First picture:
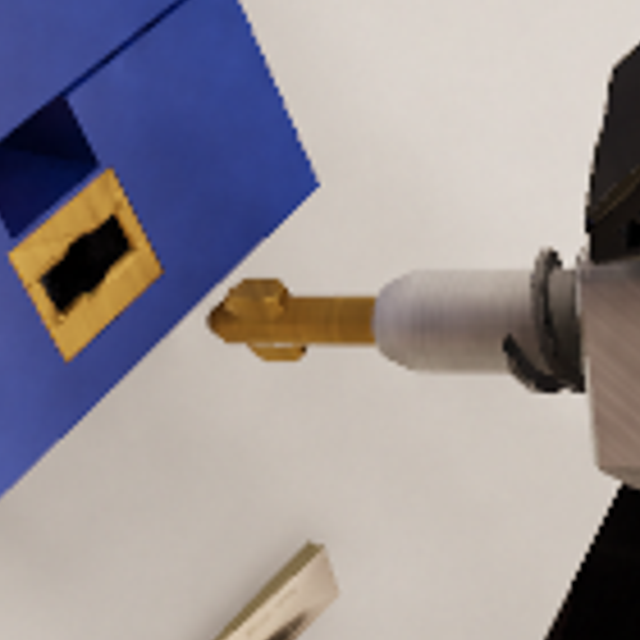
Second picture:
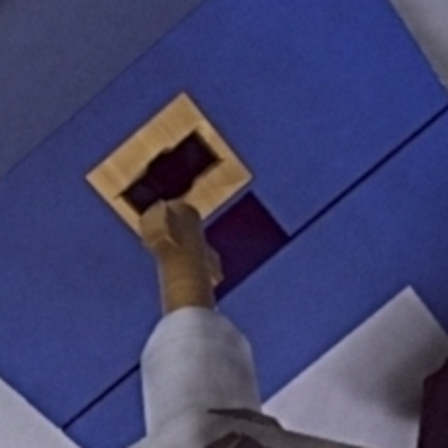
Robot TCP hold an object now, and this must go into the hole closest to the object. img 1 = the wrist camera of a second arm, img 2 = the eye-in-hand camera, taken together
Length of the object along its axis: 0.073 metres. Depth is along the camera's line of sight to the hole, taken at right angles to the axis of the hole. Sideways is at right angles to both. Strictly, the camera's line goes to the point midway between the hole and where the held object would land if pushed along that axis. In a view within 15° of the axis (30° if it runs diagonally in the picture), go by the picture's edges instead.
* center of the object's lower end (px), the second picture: (175, 208)
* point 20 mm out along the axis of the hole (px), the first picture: (193, 288)
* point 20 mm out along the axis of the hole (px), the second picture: (220, 241)
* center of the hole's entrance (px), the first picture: (89, 263)
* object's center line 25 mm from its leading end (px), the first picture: (389, 320)
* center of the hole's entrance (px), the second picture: (171, 177)
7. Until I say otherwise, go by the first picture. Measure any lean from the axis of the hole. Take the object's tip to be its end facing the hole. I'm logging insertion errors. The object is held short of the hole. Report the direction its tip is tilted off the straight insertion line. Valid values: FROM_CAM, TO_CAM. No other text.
TO_CAM
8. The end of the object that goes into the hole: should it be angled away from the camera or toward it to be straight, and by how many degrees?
Away from the camera, 11°
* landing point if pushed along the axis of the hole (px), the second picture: (133, 152)
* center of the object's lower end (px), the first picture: (212, 319)
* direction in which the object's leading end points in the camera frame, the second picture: [-0.05, -0.65, 0.76]
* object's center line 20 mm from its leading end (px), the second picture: (189, 308)
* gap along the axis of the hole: 18.0 mm
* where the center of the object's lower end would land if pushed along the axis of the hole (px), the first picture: (119, 296)
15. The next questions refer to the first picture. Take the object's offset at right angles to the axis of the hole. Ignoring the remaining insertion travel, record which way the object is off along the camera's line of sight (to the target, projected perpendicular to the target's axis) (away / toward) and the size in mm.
Away, 6.3 mm
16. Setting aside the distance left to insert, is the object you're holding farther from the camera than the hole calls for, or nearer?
Farther
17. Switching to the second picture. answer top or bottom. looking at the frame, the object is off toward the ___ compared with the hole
top
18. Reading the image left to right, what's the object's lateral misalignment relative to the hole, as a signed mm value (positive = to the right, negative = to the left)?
-5.4 mm
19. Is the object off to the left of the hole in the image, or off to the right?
It's off to the left.
